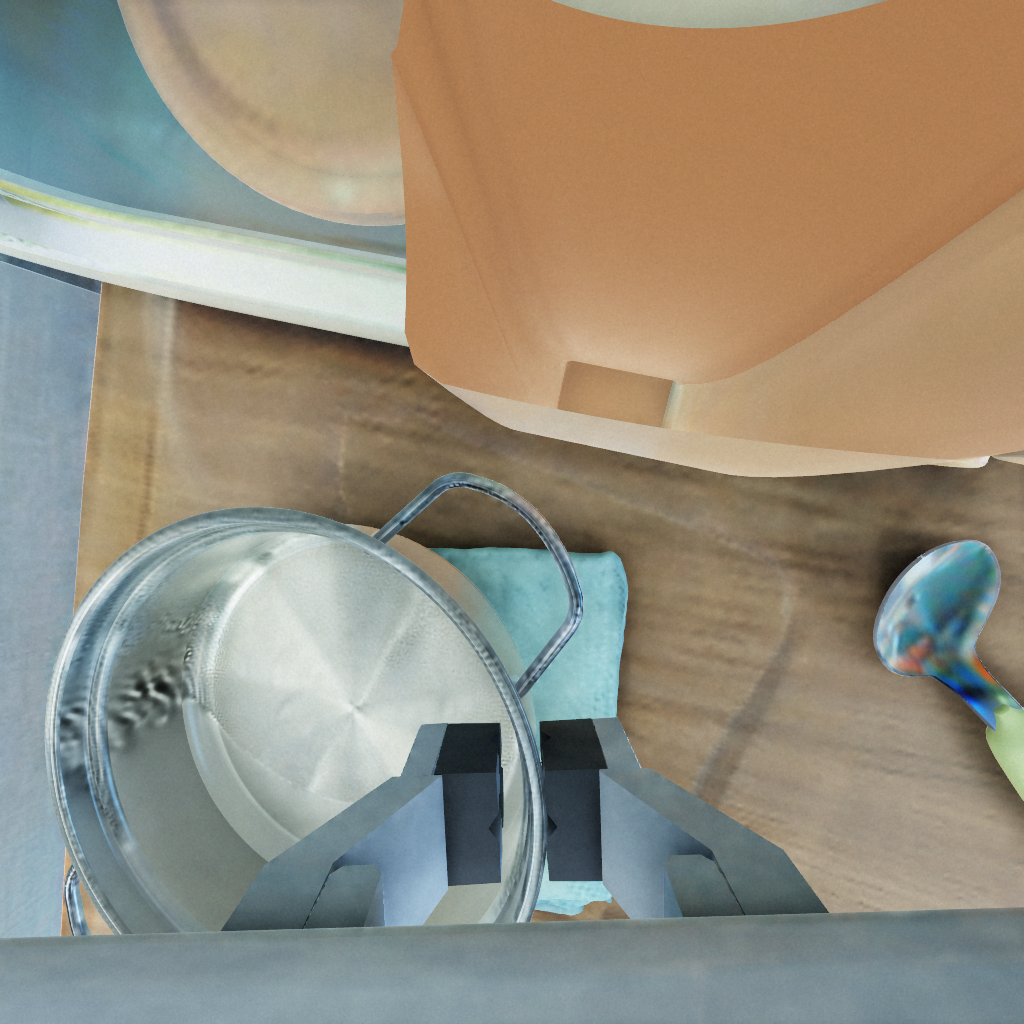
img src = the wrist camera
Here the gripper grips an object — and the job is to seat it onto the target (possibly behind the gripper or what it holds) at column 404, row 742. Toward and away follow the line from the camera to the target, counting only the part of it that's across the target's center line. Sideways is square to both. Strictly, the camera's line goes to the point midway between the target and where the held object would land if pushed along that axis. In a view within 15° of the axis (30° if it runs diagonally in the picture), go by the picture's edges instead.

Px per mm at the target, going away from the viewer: 3.3
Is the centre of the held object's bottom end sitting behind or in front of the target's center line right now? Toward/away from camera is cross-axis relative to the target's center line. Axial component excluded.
In front
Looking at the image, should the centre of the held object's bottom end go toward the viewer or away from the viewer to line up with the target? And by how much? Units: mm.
8.6 mm away
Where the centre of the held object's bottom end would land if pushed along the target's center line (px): [371, 687]
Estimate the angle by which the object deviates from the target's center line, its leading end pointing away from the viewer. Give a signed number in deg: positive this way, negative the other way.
1
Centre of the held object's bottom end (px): [357, 705]
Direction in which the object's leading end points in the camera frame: [0.19, -0.06, 0.98]
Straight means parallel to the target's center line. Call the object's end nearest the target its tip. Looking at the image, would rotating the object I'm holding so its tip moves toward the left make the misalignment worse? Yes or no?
No
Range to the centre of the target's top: 13.6 cm
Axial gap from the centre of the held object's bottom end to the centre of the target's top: 8.4 mm
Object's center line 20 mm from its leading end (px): [303, 754]
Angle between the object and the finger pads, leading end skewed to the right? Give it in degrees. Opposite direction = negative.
11
